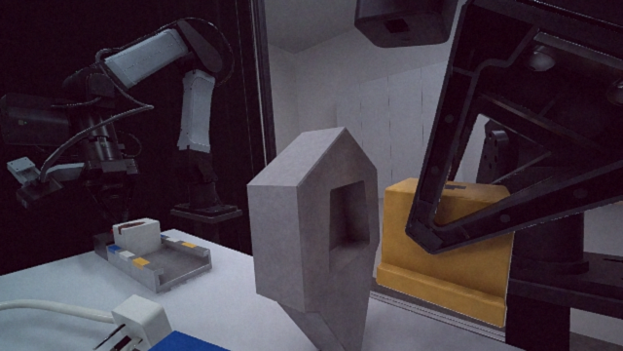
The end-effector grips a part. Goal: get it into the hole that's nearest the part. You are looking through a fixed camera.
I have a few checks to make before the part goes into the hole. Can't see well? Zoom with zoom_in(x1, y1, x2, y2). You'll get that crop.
zoom_in(250, 51, 550, 351)
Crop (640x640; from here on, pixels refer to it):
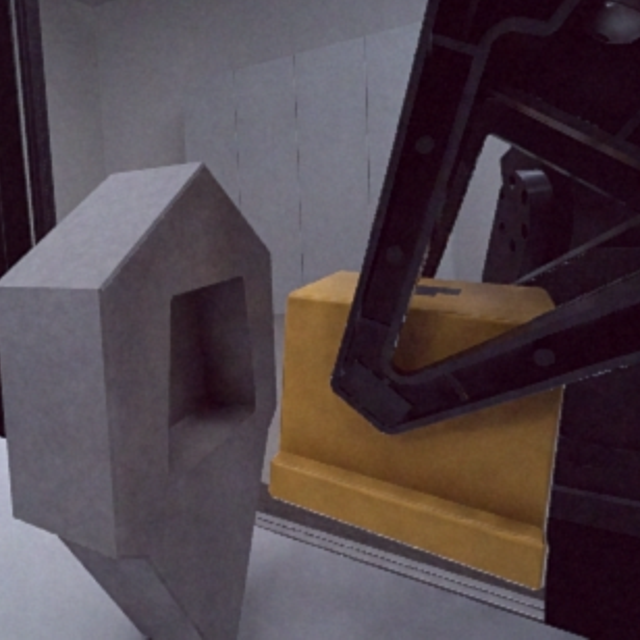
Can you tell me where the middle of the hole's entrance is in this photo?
(215, 364)
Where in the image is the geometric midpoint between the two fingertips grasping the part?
(381, 366)
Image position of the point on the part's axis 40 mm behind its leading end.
(507, 404)
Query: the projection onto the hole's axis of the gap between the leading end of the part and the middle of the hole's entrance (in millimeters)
26 mm
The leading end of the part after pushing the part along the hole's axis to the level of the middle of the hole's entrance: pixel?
(215, 356)
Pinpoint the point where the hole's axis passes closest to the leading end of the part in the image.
(309, 375)
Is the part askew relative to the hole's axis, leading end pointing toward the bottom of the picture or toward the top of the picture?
up
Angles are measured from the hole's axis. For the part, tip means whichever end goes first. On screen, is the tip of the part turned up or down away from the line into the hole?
up
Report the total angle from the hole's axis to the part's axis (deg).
5°
